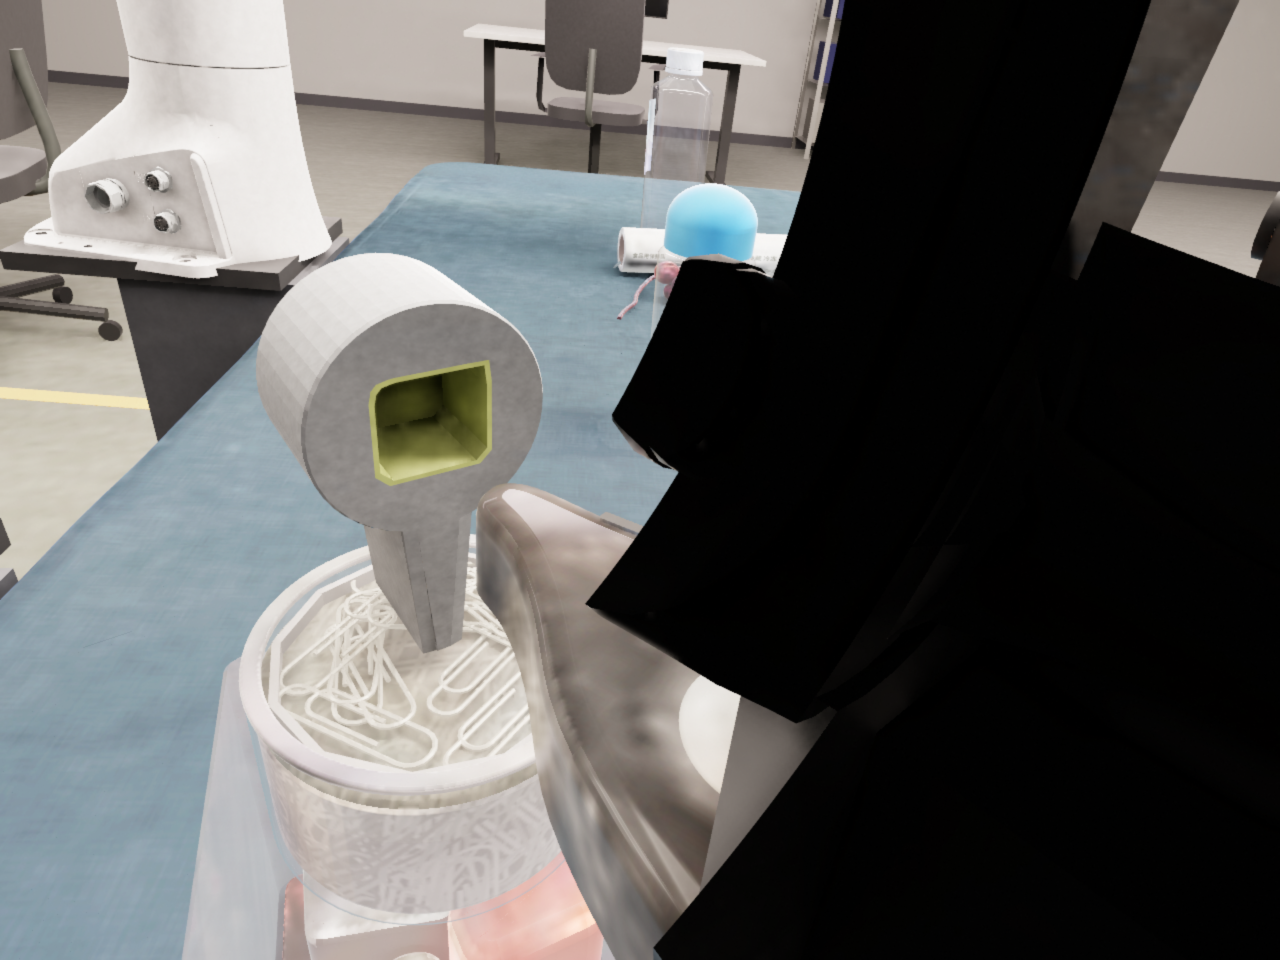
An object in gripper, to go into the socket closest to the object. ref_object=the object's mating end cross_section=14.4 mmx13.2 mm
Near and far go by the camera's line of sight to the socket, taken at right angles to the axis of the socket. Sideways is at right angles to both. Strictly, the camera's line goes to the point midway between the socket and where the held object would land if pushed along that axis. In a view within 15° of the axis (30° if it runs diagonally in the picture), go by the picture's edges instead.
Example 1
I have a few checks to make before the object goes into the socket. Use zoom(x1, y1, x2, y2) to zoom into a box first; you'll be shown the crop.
zoom(140, 310, 790, 960)
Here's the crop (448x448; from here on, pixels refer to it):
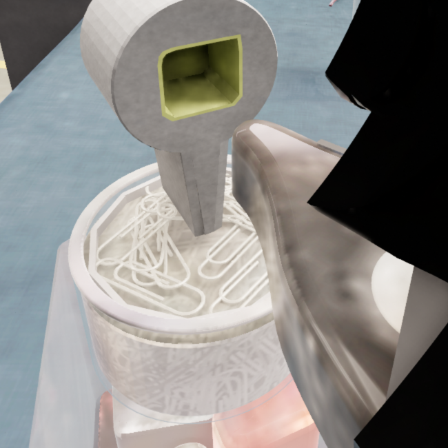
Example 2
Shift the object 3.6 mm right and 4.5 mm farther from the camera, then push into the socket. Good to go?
Not yet. Tilt the object's back end 5° left, pivoting on its leading end. Then make that move, and guide it straight in.
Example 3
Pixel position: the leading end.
[243, 151]
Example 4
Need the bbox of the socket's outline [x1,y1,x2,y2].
[160, 37, 239, 119]
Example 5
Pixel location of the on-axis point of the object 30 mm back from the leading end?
[367, 258]
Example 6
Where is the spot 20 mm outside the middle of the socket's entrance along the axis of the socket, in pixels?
[248, 125]
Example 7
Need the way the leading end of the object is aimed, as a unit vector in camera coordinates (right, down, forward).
[-0.65, -0.42, 0.63]
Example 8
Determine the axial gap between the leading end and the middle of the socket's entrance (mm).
28.7 mm
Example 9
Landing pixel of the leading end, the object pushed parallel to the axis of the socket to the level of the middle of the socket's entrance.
[176, 77]
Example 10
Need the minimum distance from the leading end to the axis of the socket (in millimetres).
5.8 mm
